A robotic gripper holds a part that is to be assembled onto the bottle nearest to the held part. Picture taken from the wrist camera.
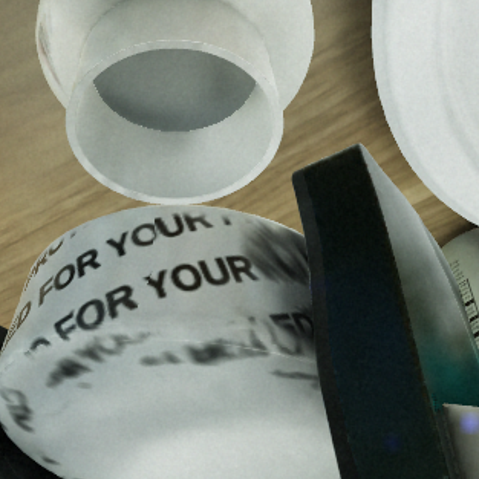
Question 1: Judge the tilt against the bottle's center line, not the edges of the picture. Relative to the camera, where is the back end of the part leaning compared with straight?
Toward the camera
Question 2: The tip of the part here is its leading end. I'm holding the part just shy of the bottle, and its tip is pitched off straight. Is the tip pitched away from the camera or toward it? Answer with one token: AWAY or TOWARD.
AWAY
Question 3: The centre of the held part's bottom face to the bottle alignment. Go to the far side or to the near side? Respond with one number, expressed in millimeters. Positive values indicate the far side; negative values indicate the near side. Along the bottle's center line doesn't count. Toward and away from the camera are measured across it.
-1.9
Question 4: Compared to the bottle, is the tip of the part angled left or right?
Right.
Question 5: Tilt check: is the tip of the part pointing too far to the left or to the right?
right
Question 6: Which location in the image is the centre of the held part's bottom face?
[198, 318]
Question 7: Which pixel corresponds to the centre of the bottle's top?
[174, 131]
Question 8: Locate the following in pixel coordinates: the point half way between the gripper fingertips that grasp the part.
[175, 285]
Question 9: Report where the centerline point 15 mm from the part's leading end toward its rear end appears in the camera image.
[188, 432]
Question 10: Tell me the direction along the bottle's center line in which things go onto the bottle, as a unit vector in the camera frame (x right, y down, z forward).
[-0.03, -0.60, 0.80]
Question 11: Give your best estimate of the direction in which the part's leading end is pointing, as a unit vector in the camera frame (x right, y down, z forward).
[0.06, -0.52, 0.85]
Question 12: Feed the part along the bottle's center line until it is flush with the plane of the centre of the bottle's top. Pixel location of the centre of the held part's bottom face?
[193, 140]
